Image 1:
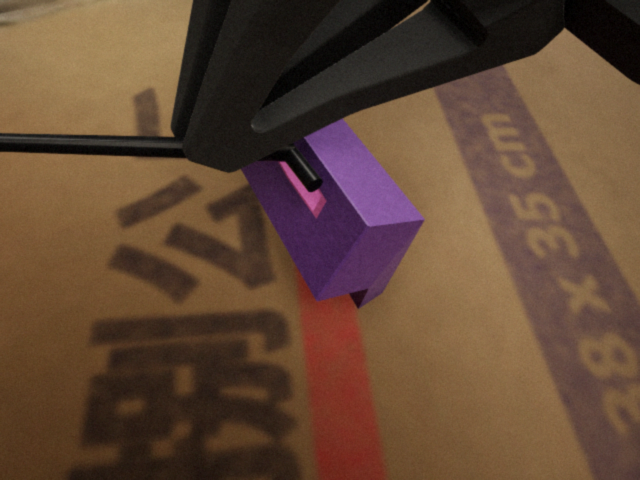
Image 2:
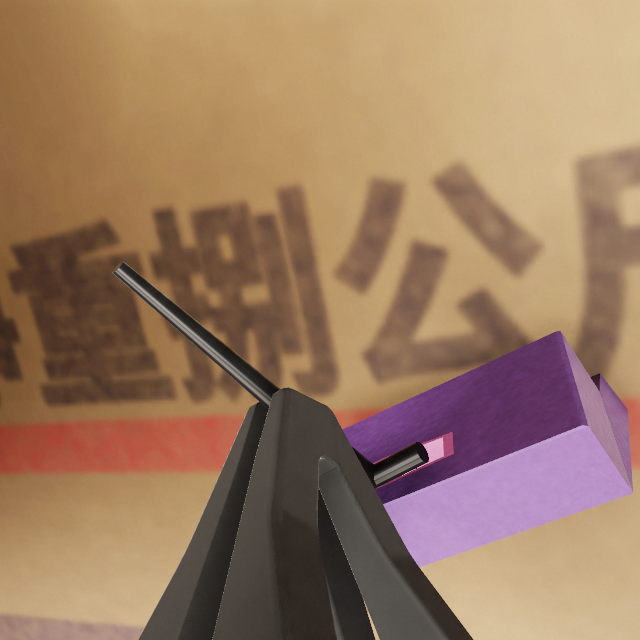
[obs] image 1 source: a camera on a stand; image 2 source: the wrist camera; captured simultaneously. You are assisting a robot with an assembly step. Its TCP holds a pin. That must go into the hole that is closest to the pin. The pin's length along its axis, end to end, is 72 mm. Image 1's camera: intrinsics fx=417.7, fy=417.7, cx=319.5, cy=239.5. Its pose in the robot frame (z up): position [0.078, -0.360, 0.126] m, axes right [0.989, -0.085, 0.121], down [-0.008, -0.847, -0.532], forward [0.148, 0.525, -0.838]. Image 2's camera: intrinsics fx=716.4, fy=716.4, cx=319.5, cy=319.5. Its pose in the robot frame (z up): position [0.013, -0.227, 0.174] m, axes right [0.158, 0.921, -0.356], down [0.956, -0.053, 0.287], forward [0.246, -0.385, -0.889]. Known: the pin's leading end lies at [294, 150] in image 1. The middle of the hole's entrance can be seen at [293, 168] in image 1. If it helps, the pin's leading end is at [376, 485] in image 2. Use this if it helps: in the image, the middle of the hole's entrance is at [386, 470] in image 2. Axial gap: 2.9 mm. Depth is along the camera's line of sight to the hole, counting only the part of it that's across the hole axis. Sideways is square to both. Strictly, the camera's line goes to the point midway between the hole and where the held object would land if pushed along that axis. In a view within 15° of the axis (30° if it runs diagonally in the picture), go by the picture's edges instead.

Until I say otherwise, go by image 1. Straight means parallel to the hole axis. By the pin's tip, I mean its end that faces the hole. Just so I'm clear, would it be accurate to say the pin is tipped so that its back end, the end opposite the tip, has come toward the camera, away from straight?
Yes
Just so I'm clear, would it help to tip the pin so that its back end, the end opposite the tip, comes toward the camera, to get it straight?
No
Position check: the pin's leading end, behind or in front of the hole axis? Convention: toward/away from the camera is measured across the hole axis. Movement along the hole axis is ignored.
in front
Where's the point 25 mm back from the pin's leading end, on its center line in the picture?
[214, 148]
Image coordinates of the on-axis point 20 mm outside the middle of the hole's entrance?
[231, 168]
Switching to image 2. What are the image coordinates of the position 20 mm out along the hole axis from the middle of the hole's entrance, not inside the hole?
[335, 412]
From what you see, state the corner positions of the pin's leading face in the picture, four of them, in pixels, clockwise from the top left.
[328, 501], [428, 450], [429, 466], [327, 517]
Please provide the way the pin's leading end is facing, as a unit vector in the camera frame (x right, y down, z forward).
[0.66, 0.62, 0.42]
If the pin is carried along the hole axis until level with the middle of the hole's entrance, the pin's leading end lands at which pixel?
[383, 493]
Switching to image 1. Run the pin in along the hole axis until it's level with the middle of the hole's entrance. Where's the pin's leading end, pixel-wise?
[302, 150]
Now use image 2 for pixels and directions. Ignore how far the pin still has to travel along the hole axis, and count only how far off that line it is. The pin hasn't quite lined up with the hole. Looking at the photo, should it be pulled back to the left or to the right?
It should be pulled back to the right.
